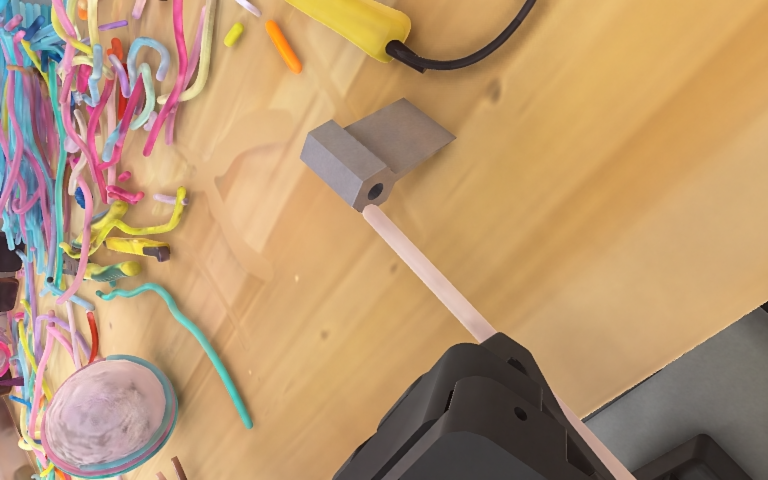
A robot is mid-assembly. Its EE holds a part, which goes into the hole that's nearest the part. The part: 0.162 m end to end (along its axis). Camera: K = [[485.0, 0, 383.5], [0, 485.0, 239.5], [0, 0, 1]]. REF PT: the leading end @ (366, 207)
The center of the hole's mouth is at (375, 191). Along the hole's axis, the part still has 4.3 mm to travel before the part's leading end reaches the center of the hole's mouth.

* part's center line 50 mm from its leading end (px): (441, 288)
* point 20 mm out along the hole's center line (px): (405, 218)
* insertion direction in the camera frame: [-0.66, -0.62, 0.43]
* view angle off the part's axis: 62°
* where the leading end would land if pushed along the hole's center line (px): (360, 201)
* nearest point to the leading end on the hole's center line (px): (381, 197)
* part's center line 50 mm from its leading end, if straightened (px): (447, 282)
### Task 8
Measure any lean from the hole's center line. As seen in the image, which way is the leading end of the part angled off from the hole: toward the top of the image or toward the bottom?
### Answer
top
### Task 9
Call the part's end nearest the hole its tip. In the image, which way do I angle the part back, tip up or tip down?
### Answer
Tip down
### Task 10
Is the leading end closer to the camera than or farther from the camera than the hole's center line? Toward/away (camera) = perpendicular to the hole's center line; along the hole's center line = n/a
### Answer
closer
